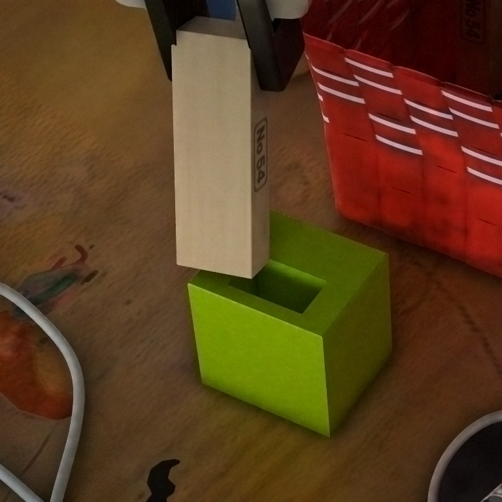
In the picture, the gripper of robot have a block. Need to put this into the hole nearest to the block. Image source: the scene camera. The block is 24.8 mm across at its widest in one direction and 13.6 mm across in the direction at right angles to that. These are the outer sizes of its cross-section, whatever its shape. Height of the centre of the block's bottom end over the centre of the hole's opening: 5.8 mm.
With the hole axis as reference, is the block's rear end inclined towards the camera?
no

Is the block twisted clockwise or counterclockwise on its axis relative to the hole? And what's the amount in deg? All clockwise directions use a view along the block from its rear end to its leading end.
counterclockwise, 9 degrees

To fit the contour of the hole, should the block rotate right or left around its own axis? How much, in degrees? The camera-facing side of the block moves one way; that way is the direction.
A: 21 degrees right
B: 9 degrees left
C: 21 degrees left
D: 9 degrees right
B

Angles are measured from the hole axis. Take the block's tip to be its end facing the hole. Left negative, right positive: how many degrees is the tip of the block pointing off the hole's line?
-5°

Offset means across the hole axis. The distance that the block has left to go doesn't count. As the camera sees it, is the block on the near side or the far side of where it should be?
the far side

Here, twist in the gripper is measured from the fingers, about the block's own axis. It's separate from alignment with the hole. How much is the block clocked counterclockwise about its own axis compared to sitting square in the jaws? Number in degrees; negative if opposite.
-1
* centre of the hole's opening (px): (277, 282)
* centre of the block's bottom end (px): (223, 263)
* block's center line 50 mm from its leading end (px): (221, 107)
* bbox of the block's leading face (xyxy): [176, 247, 270, 279]
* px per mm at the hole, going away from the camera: 2.4
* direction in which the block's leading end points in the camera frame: [0.01, 0.90, 0.43]
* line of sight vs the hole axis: 44 degrees
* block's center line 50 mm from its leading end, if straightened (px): (207, 138)
